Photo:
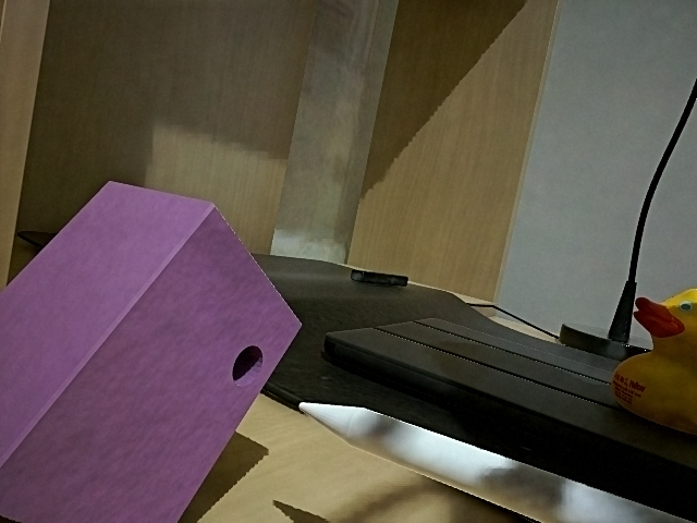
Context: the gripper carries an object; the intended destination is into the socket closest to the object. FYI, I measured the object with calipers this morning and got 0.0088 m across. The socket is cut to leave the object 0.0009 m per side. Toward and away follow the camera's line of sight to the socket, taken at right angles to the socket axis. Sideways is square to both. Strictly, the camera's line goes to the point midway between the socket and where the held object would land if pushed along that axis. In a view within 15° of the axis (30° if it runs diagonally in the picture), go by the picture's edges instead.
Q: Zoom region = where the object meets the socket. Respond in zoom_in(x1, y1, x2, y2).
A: zoom_in(190, 320, 390, 520)
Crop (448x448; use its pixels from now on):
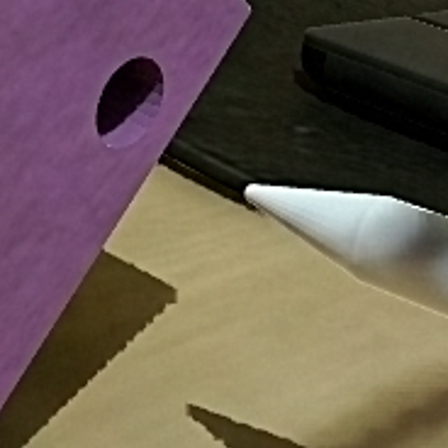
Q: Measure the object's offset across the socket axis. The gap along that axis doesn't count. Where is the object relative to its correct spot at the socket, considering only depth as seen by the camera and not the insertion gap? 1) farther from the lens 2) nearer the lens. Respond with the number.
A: 1
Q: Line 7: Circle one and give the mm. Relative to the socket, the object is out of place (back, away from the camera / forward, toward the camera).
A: Back, away from the camera, 5.6 mm
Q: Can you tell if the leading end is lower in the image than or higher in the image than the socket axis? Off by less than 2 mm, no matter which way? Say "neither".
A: Lower
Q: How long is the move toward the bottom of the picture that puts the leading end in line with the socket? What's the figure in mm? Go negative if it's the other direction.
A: -3.6
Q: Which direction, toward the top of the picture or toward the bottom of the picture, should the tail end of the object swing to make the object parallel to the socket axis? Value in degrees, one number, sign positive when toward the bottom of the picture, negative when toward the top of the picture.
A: 3
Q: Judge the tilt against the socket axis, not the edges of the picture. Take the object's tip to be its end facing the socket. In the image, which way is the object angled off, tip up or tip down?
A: Tip down
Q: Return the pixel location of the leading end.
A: (247, 191)
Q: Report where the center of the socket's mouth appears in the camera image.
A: (130, 102)
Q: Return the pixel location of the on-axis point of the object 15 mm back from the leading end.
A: (361, 233)
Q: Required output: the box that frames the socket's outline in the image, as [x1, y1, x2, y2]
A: [95, 57, 163, 148]
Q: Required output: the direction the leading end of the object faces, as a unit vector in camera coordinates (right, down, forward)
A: [-0.83, -0.14, 0.54]
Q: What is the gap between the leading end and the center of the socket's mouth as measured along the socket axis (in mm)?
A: 15.6
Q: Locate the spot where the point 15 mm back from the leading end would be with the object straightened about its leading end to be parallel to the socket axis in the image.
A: (359, 242)
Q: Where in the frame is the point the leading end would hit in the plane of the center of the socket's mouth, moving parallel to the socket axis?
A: (144, 144)
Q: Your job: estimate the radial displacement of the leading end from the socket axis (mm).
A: 6.6
